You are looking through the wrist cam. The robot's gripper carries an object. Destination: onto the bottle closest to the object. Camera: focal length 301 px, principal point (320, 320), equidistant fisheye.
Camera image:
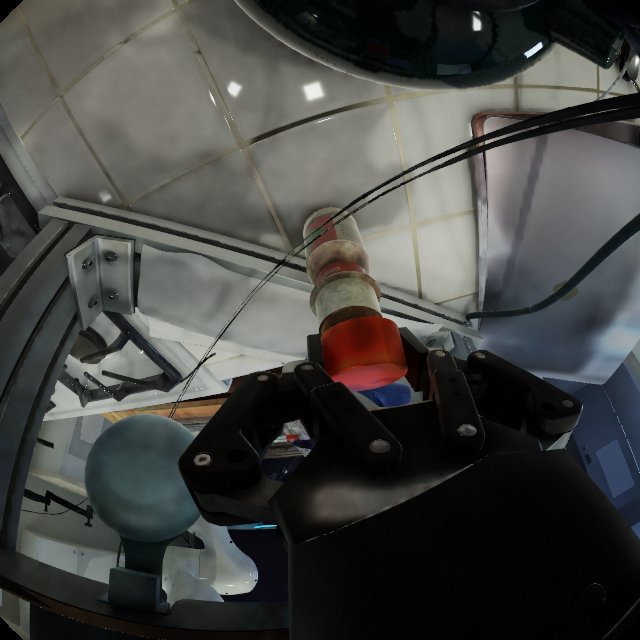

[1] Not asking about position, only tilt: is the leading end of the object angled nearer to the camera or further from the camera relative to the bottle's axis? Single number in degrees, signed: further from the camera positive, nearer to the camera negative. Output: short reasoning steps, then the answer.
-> If it were straight, the object would be seen about 52° from end-on
It's seen about 65° from end-on
Its rear end leans 65 - 52 = 13° further from the camera, so its leading end points nearer to the camera
Answer: -13

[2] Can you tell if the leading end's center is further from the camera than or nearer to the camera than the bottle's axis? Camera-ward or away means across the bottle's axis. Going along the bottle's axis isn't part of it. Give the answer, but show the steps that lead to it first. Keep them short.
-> Leading end at (359, 336), bottle at (351, 329)
Gap along the axis ≈ 8.7 mm
Pushed straight on, it lands at (356, 324)
Its miss has a component of 3.6 px nearer to the camera
Scale that way ≈ 1.14 px/mm
Offset = 3.6 / 1.14 = 3.2 mm
Answer: nearer

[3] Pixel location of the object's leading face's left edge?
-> (321, 343)

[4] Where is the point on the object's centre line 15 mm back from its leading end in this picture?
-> (364, 362)

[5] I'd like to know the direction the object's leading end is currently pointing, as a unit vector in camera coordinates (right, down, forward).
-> [-0.11, -0.86, 0.50]
